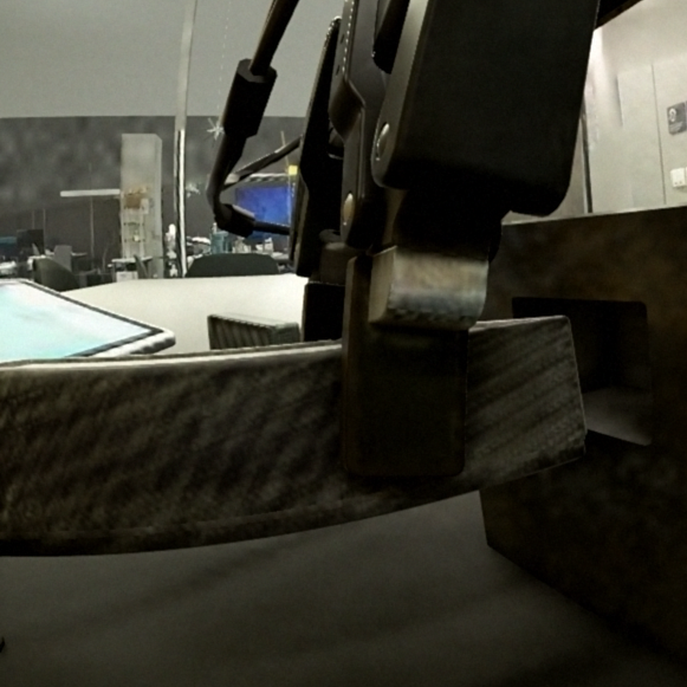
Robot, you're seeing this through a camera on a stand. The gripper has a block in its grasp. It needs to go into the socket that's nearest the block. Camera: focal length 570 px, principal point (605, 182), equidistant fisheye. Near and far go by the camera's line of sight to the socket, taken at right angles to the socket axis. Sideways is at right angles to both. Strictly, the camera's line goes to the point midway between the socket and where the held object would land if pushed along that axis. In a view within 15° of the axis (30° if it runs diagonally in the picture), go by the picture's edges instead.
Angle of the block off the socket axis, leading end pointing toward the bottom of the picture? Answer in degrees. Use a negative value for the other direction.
1

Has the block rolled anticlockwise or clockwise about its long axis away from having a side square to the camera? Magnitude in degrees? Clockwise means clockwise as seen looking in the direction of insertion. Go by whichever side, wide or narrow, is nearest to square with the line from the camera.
Clockwise, 10°

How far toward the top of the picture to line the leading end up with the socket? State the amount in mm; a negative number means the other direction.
1

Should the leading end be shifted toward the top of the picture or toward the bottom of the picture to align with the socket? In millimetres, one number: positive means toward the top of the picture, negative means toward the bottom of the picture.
1

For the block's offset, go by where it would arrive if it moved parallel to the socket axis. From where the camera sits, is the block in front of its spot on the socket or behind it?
behind

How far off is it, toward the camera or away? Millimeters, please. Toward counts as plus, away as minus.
-9 mm

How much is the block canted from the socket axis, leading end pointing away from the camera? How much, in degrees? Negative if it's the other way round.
-3

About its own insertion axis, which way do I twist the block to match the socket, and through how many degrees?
Clockwise, through 6 degrees.

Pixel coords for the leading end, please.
(526, 378)

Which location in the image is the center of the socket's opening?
(574, 363)

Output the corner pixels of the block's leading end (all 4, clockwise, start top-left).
(475, 319), (573, 314), (594, 452), (492, 425)

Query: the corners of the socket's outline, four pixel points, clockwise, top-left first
(511, 293), (646, 302), (655, 448), (521, 407)

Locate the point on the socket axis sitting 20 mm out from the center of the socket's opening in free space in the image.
(506, 379)

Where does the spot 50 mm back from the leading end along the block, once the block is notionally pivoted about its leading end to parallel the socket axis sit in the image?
(331, 418)

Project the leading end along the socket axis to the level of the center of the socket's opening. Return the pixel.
(554, 371)
